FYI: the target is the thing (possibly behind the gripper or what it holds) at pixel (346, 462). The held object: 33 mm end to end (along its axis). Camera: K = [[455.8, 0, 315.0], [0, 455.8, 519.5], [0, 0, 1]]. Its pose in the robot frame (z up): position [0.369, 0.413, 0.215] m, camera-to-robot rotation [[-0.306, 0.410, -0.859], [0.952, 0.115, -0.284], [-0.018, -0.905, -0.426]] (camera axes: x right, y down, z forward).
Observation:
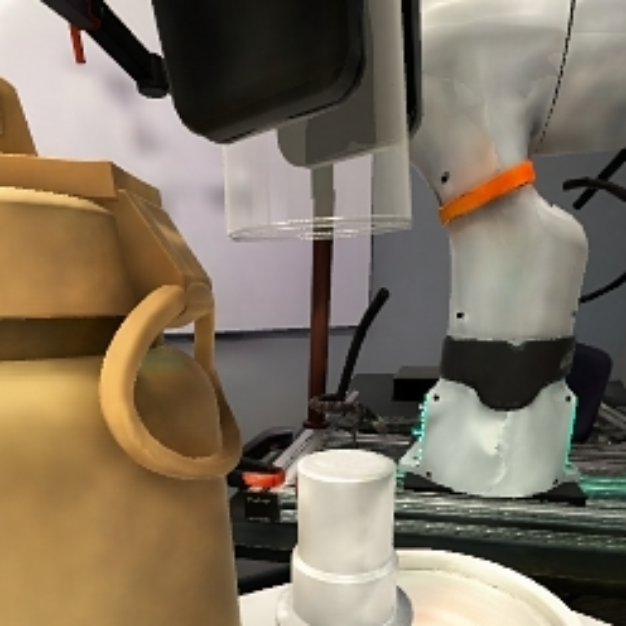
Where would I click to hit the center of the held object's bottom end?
(319, 234)

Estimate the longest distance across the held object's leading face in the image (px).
187

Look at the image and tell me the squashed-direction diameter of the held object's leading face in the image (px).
13

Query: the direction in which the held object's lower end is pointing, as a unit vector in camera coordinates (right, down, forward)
[0.06, 0.87, 0.48]

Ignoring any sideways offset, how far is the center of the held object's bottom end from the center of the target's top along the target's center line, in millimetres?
34.8 mm

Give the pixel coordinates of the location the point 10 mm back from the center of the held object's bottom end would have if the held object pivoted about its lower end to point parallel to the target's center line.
(318, 150)

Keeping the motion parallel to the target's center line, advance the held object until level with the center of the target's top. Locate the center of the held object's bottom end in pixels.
(321, 458)

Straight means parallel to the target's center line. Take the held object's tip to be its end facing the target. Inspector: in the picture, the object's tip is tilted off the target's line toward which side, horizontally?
Right

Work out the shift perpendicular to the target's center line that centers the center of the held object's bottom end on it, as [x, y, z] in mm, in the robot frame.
[1.2, 4.9, 0.0]

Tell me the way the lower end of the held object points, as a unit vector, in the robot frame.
[-0.07, 0.02, -1.00]

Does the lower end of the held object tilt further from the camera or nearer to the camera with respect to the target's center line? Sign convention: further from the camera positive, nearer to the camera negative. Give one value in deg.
4

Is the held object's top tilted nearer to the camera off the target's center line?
yes

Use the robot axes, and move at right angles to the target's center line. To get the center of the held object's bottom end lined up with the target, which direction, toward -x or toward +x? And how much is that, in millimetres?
1.2 mm +x

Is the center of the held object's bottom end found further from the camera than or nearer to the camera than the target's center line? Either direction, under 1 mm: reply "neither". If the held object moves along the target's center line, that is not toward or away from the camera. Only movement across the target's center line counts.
further

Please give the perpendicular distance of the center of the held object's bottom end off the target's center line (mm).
5.1
